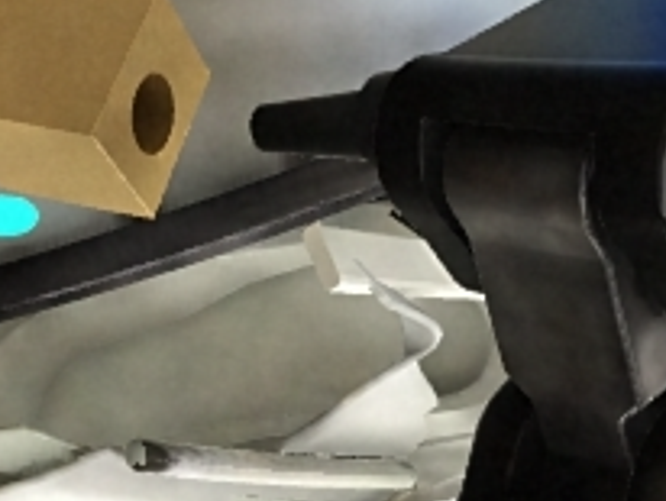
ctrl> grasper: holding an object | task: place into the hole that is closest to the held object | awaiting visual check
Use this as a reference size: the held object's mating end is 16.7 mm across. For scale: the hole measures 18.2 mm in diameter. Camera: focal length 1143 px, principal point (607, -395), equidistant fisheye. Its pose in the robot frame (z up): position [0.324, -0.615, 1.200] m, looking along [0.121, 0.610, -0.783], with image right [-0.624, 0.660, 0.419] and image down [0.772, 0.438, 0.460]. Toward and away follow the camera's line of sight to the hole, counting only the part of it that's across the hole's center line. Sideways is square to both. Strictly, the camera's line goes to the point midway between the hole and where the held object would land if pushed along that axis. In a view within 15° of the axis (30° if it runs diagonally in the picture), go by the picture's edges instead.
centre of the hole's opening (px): (153, 114)
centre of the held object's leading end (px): (266, 128)
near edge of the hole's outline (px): (131, 110)
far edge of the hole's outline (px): (174, 116)
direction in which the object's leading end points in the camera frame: [-0.91, 0.26, 0.32]
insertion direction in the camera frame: [-0.99, 0.05, 0.13]
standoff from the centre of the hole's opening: 29 mm
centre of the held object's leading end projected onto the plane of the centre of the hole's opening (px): (144, 113)
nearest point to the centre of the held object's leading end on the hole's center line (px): (274, 128)
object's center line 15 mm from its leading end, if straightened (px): (335, 135)
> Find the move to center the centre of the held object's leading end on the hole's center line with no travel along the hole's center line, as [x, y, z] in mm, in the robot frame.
[1.4, 3.3, -1.8]
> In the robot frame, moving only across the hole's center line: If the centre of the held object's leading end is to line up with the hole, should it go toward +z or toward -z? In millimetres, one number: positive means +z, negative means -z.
-2
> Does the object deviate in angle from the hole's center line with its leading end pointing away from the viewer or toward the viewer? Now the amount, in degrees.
away, 15.6 deg
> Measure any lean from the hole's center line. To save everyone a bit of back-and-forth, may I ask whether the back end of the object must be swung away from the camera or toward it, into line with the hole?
Away
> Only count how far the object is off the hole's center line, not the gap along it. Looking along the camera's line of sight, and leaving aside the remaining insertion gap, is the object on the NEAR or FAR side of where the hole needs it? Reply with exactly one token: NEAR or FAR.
NEAR
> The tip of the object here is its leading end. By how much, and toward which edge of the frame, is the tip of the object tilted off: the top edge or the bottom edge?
5.8° toward the bottom edge
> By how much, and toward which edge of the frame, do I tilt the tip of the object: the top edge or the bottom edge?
5.8° toward the top edge
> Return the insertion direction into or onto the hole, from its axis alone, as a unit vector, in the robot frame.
[0.67, -0.55, -0.49]
